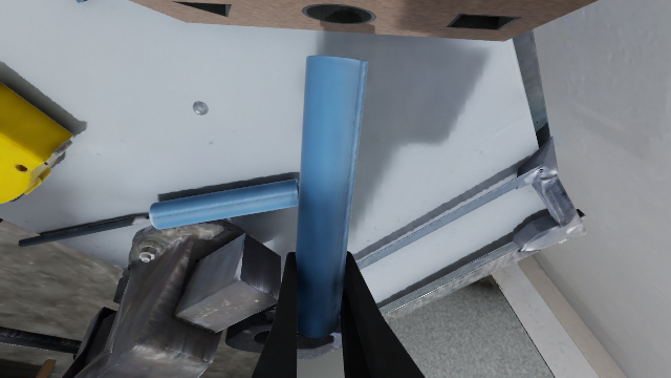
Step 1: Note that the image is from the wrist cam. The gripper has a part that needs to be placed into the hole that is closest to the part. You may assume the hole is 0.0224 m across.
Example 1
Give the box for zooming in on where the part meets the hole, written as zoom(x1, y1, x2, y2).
zoom(190, 0, 540, 350)
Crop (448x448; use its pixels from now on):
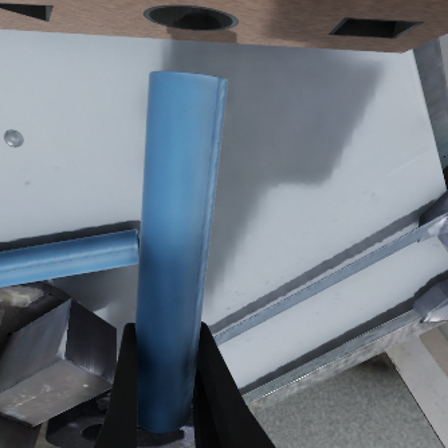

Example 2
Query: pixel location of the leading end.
(188, 76)

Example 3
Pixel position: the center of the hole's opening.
(191, 19)

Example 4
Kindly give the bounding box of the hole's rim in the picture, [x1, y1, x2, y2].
[149, 6, 232, 29]

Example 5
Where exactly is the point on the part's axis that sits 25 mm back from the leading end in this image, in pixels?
(180, 169)

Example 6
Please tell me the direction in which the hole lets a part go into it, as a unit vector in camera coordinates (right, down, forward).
[0.08, -0.95, -0.31]

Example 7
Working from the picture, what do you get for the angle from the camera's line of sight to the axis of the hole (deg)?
77°

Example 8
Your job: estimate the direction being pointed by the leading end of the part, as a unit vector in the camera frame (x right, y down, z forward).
[0.09, -0.95, -0.31]

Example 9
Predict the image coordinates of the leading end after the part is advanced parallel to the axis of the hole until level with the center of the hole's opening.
(193, 16)

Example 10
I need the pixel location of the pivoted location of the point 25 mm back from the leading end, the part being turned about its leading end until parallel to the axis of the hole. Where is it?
(181, 169)

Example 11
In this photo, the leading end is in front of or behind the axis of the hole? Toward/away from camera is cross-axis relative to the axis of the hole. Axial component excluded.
In front

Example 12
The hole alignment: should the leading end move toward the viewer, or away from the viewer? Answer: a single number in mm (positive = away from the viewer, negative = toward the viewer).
3

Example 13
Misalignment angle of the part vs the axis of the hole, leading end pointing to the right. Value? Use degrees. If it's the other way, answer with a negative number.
1

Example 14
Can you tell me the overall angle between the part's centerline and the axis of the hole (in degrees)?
1°
